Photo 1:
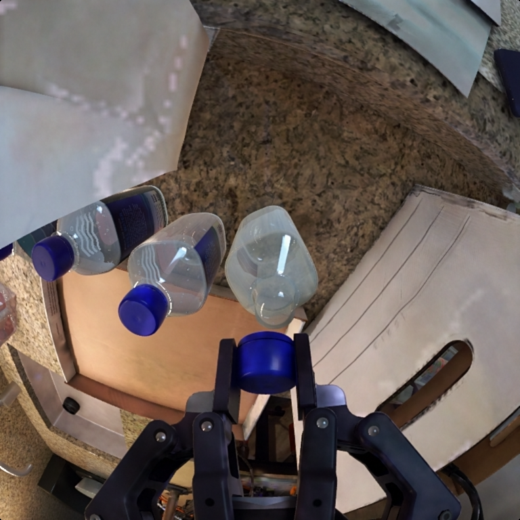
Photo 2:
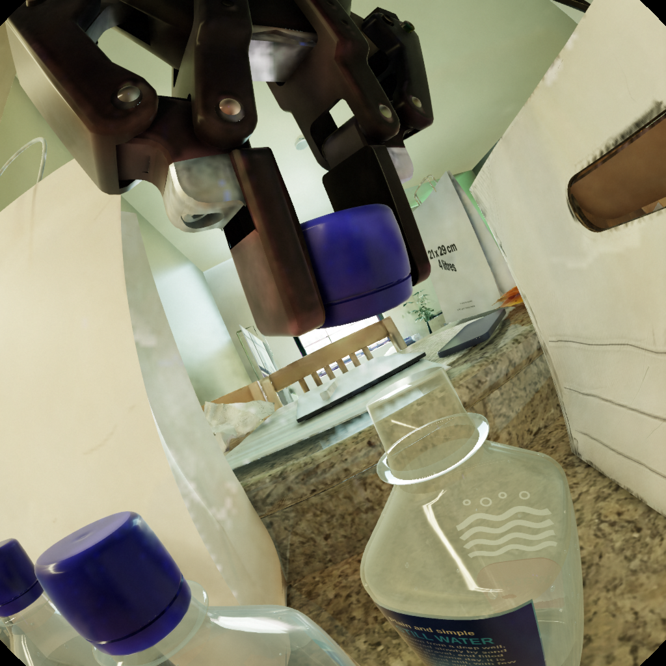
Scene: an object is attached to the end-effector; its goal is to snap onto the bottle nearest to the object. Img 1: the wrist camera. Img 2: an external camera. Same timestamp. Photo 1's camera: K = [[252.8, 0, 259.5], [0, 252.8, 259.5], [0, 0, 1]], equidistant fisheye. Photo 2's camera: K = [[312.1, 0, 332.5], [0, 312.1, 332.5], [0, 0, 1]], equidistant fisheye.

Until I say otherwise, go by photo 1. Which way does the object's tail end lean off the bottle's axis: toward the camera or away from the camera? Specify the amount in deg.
Away, 19°
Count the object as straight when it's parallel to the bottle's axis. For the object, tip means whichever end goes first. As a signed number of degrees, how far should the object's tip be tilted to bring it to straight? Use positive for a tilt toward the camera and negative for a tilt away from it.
-19°
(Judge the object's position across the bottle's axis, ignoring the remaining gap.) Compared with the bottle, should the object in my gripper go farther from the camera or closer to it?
It should go closer to the camera.
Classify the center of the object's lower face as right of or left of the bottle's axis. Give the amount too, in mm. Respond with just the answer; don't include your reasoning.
Left, 5 mm
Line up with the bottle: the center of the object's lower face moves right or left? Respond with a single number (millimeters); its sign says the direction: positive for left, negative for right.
-5
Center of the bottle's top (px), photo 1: x=275, y=313
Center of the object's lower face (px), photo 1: x=266, y=345
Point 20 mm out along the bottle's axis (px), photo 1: x=276, y=334
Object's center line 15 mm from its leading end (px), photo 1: x=266, y=372
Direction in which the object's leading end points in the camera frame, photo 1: [0.00, -0.65, 0.76]
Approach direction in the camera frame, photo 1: [0.01, -0.36, 0.93]
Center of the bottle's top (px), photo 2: x=404, y=386
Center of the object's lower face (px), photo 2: x=355, y=308
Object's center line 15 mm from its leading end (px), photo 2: x=337, y=247
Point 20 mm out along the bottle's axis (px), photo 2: x=370, y=318
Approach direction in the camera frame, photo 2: [0.45, 0.89, -0.05]
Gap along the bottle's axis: 24 mm
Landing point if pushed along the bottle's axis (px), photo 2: x=399, y=395
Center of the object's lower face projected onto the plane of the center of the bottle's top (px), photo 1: x=265, y=319
